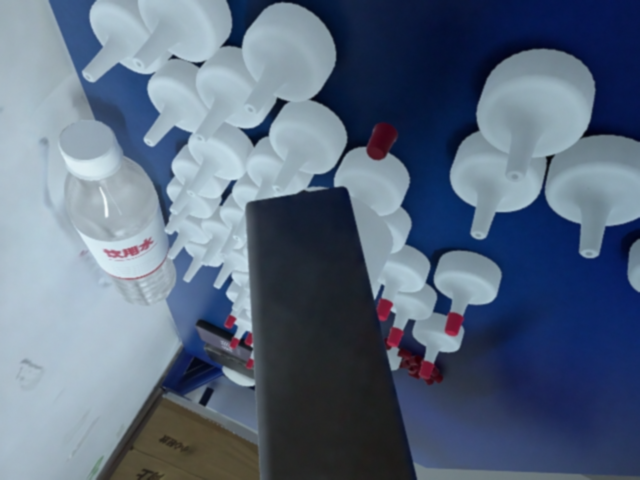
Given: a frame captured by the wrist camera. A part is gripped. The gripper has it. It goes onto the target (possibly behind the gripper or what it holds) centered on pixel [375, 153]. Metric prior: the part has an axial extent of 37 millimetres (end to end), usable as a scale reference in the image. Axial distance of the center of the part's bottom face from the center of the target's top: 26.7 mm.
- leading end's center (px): (341, 224)
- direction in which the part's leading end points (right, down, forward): [0.44, -0.78, 0.45]
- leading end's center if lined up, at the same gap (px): (344, 218)
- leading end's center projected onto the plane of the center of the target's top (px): (372, 161)
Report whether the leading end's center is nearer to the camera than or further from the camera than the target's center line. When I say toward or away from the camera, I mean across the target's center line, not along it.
further
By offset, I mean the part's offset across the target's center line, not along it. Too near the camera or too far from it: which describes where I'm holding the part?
Too far from it.
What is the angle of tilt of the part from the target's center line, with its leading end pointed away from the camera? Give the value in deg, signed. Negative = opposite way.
-1.1
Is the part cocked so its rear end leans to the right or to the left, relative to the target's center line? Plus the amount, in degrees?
2.8 degrees left
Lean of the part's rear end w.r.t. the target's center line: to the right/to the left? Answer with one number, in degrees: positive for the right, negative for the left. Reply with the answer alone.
-2.8
